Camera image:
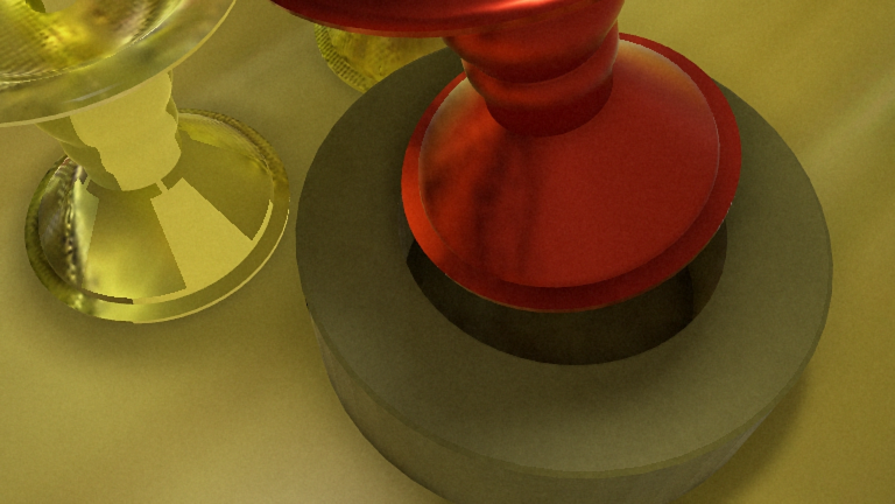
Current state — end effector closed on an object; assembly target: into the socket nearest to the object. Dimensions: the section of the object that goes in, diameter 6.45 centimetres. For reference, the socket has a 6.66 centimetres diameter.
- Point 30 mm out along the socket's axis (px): (581, 116)
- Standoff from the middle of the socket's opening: 12.5 mm

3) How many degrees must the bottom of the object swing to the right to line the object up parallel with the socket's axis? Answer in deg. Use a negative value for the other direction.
-13
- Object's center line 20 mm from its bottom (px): (550, 96)
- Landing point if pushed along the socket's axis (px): (557, 201)
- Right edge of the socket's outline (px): (727, 246)

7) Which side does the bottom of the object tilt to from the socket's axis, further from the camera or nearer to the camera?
Further

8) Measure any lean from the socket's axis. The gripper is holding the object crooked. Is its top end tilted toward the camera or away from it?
toward

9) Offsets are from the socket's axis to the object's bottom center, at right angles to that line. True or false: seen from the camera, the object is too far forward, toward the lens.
False

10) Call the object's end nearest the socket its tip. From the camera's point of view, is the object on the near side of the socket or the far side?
The far side.
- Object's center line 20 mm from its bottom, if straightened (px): (578, 90)
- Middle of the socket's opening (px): (561, 215)
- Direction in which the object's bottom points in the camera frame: [0.24, 0.49, 0.84]
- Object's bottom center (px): (564, 162)
